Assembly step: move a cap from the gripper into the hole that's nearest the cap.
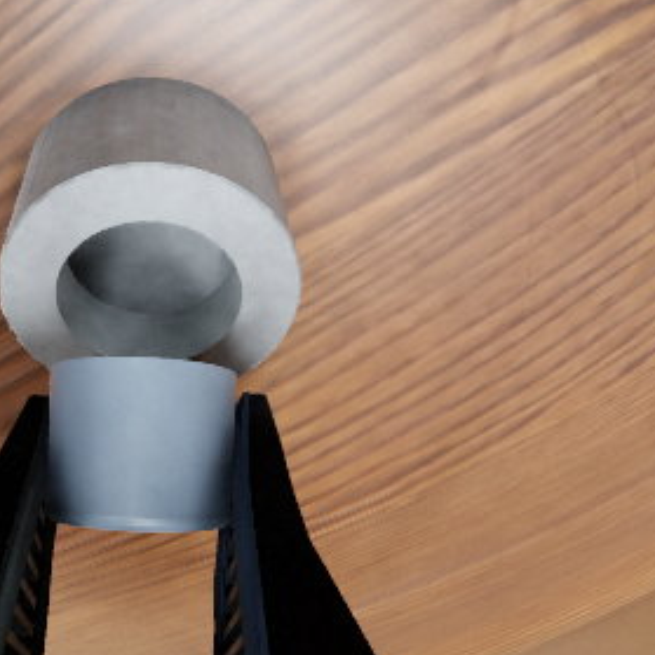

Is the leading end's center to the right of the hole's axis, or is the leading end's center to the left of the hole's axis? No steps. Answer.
left
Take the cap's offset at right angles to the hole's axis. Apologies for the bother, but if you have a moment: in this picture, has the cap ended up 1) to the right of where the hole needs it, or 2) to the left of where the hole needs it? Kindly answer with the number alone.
2
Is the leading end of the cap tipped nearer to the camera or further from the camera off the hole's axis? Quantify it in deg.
35° nearer
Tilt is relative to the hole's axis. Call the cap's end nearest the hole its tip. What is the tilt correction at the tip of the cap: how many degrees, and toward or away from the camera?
35° away from the camera
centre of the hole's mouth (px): [148, 298]
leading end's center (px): [143, 373]
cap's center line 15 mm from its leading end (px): [139, 459]
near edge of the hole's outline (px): [150, 220]
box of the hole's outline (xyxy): [55, 221, 241, 364]
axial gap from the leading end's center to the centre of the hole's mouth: 20.6 mm
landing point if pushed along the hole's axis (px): [145, 297]
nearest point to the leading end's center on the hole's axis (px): [147, 374]
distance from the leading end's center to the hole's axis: 0.8 mm
